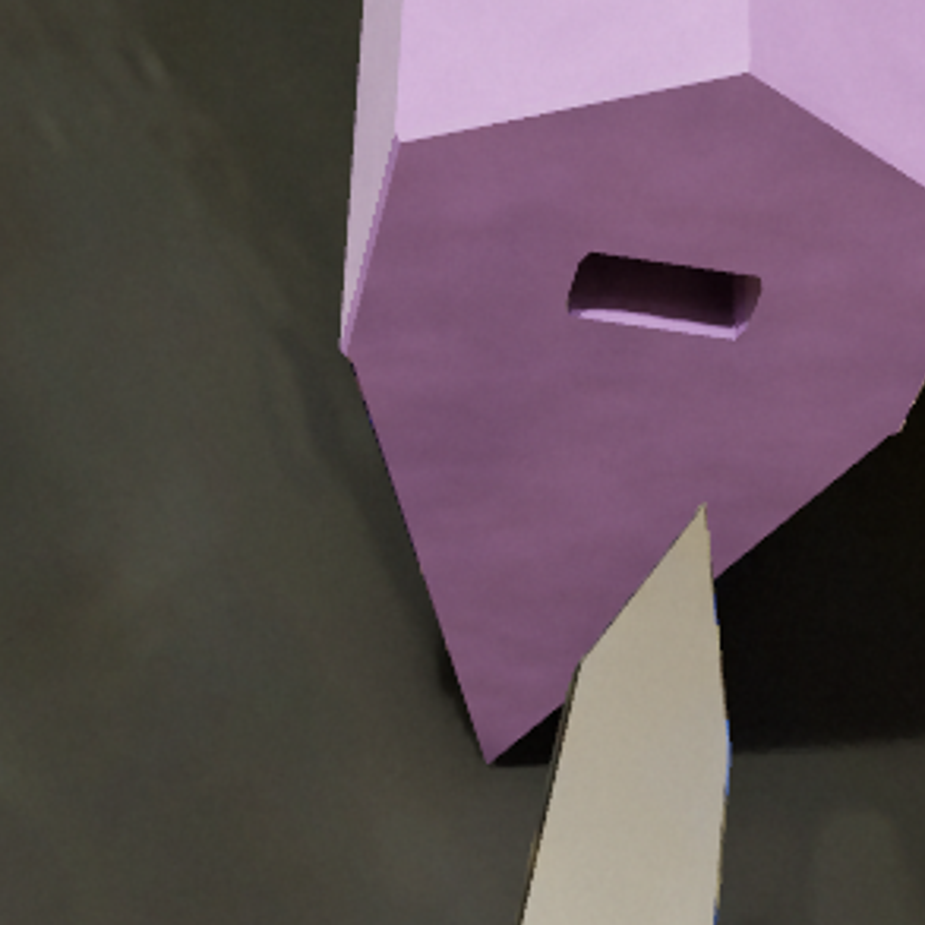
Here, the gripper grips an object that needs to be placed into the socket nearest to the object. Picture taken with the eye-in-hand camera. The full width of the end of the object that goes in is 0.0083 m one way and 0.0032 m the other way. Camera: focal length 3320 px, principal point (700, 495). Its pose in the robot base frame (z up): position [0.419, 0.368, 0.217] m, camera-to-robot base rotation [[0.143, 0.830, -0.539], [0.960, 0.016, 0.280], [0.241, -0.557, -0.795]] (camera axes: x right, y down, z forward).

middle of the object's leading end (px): (699, 511)
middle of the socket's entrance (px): (663, 296)
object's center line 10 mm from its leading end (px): (664, 653)
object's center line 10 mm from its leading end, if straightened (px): (701, 657)
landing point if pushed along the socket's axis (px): (697, 263)
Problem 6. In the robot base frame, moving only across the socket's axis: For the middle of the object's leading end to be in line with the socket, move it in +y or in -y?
-y
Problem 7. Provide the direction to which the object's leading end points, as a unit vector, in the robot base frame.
[-0.94, 0.34, 0.04]
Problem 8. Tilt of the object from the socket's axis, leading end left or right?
right
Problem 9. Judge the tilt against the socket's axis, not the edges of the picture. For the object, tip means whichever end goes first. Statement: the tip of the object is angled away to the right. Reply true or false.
true
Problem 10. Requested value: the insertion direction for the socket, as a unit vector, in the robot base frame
[-0.99, 0.14, 0.00]
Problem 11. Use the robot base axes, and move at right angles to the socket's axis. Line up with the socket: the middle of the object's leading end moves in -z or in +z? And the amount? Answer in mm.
3.6 mm -z
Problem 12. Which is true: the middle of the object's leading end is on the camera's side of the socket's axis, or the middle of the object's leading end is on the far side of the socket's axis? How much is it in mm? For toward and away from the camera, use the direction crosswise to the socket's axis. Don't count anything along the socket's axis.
3.2 mm to the camera's side
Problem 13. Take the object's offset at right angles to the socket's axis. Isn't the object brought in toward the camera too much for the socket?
Yes
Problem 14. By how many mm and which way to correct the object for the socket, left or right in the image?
2.1 mm left
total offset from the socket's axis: 3.8 mm
